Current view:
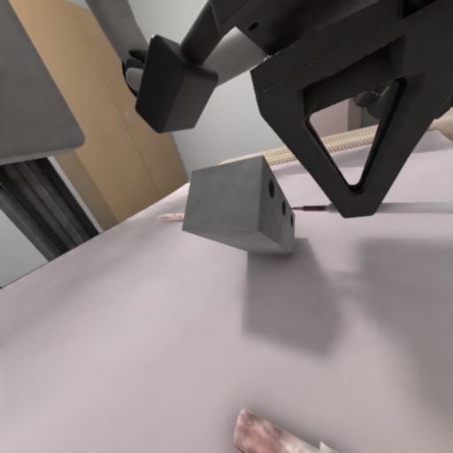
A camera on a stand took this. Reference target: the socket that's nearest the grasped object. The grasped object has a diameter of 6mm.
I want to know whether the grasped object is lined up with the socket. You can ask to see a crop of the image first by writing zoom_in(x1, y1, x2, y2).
zoom_in(250, 170, 350, 270)
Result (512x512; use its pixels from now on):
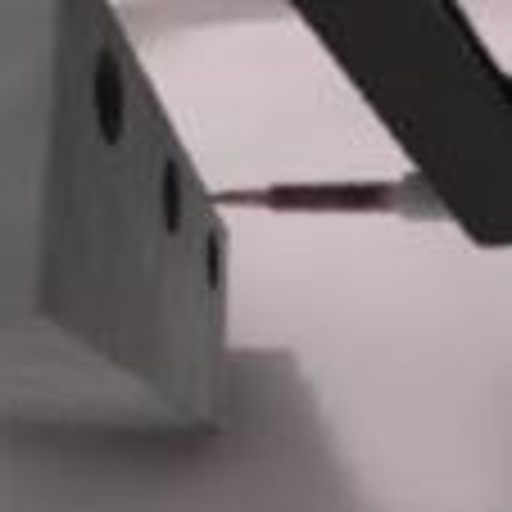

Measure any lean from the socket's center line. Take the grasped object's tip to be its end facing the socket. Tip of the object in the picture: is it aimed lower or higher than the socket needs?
higher

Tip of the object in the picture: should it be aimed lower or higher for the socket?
lower

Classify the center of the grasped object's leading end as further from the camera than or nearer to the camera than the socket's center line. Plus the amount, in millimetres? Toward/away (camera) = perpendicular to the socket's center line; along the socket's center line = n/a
Hard to tell from this view: probably between 5 mm nearer and 8 mm further. A closer look or another angle would help.
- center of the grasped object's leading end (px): [205, 197]
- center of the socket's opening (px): [172, 196]
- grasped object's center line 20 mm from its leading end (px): [377, 197]
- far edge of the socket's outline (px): [180, 196]
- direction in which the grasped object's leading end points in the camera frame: [-0.87, -0.05, 0.49]

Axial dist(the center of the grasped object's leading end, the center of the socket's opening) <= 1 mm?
no
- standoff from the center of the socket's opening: 4 mm
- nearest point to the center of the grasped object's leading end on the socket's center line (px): [201, 194]
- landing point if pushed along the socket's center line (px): [175, 199]
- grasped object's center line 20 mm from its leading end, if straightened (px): [377, 187]
